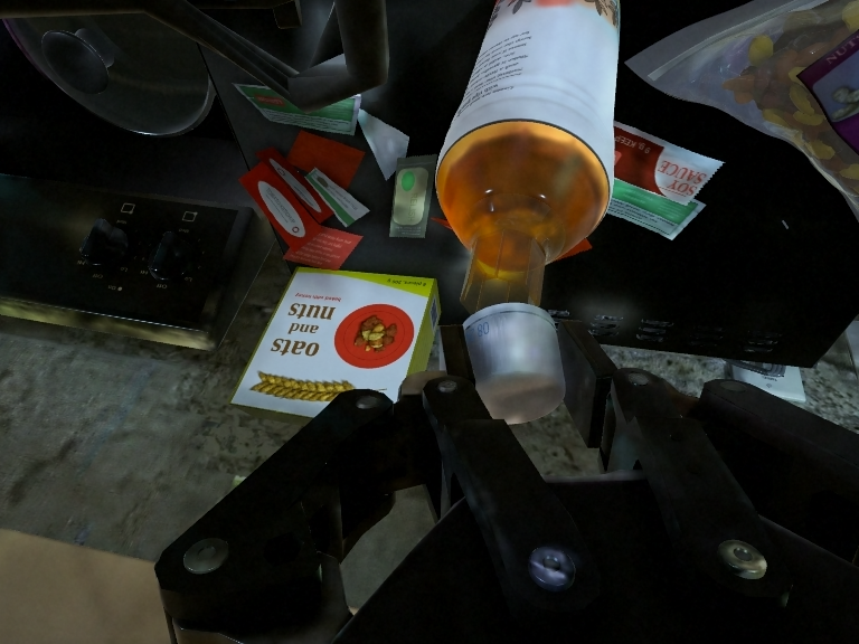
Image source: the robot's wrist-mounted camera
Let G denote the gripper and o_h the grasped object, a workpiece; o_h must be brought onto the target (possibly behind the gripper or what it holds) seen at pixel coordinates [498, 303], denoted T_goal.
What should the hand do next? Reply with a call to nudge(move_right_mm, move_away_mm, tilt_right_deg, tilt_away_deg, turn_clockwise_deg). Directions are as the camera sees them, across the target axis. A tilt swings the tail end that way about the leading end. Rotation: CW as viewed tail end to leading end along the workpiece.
nudge(-3.9, -5.4, -12, 2, 0)
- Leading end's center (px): [506, 334]
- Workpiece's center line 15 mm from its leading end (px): [511, 373]
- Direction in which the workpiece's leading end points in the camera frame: [-0.02, -0.77, 0.64]
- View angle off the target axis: 49.9°
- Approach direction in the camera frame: [0.20, -0.78, 0.60]
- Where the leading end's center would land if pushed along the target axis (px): [509, 315]
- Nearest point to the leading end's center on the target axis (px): [495, 322]
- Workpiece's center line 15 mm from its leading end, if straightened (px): [500, 374]
